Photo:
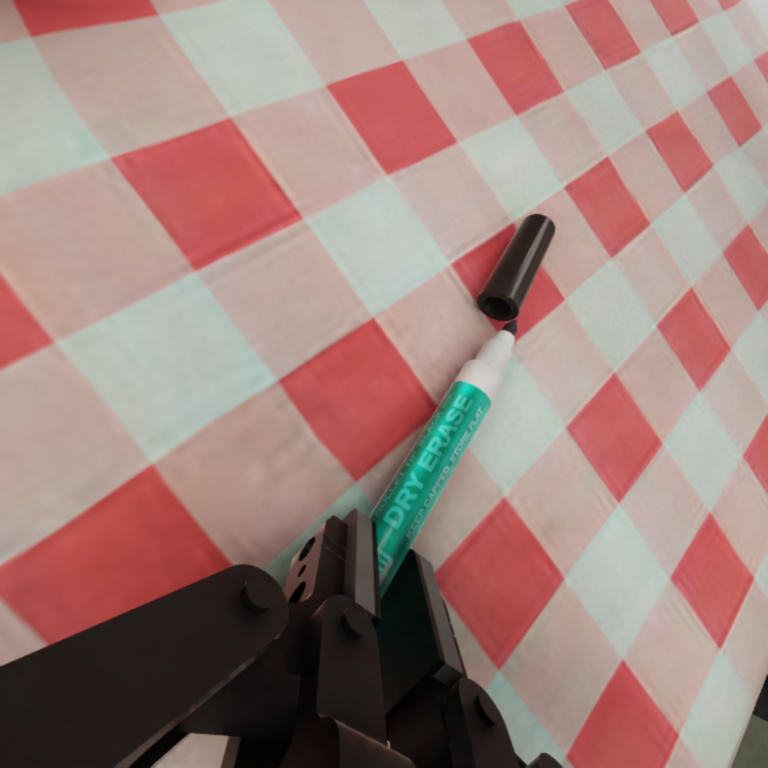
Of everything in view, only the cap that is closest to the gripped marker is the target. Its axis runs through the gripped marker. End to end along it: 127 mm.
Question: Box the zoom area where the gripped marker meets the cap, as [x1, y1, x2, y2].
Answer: [460, 280, 570, 390]
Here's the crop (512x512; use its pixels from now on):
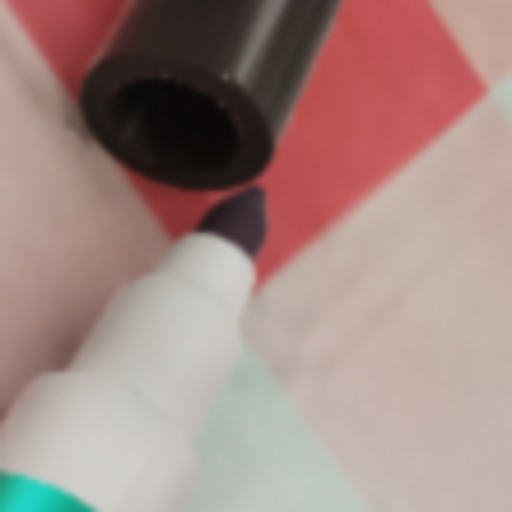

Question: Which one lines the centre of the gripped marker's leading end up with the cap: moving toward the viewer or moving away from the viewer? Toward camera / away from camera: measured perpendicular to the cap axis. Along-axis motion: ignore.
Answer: Toward

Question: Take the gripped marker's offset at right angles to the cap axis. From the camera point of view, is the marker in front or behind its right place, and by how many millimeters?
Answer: Behind, 1.9 mm

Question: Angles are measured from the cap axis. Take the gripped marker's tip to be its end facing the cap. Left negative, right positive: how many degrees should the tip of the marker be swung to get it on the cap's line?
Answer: -4°

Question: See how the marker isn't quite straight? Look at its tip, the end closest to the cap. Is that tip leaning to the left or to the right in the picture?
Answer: Right

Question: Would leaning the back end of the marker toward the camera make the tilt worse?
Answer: Yes

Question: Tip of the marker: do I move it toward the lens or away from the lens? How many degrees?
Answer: Toward the lens, 2°

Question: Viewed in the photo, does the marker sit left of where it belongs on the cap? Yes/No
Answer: No

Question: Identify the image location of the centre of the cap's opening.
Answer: (172, 127)

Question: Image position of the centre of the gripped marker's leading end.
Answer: (257, 189)

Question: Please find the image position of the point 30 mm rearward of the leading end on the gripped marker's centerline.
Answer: (89, 472)

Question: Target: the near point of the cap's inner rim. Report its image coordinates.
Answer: (190, 87)

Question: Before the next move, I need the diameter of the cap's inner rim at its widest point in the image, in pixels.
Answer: 137 px

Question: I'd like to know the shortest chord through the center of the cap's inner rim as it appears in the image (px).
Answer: 84 px

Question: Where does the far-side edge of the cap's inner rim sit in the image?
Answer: (155, 164)

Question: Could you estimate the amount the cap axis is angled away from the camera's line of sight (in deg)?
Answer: 53°

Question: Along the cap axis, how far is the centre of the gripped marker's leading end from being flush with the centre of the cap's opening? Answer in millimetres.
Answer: 0.9 mm

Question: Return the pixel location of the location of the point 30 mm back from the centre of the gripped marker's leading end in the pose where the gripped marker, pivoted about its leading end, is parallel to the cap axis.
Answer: (110, 490)

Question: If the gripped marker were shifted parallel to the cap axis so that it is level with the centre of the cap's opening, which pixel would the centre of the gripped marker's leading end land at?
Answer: (262, 181)
